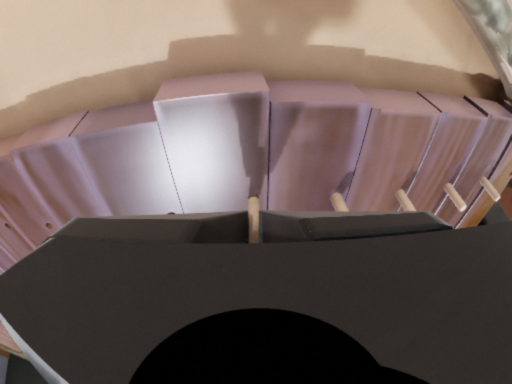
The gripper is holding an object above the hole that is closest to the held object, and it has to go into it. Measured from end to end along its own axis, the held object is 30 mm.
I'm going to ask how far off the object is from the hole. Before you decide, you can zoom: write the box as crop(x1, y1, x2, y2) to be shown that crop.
crop(200, 180, 300, 280)
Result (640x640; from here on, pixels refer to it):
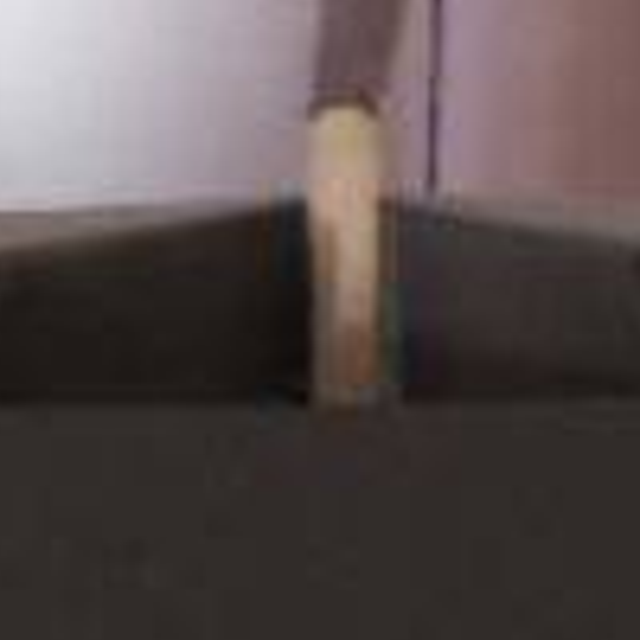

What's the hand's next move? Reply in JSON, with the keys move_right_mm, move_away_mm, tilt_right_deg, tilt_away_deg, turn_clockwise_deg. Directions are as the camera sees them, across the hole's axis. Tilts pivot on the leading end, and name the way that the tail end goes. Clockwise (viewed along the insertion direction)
{"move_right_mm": 0.2, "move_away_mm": 0.6, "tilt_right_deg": 6, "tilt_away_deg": 3, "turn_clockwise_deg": 0}

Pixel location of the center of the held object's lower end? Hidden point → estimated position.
(342, 132)

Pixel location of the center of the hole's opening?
(342, 113)

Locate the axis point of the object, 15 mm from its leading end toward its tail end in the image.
(344, 296)

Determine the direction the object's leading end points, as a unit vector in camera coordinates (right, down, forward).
[-0.02, -0.66, 0.75]

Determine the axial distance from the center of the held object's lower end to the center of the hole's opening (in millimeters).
2.4

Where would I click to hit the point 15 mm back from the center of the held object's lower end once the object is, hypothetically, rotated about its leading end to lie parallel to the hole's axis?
(369, 302)
